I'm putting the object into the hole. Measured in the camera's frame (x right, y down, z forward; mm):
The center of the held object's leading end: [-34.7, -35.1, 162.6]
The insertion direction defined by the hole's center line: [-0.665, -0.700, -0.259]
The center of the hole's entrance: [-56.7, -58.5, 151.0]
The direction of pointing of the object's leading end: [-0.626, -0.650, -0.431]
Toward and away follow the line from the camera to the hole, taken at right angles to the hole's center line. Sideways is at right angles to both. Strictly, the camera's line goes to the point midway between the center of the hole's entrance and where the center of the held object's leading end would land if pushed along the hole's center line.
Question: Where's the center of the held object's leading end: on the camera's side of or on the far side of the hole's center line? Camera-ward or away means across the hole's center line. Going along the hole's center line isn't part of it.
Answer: far side

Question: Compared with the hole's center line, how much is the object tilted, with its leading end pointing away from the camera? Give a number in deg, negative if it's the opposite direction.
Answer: -11

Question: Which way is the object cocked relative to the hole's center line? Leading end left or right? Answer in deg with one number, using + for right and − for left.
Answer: 0
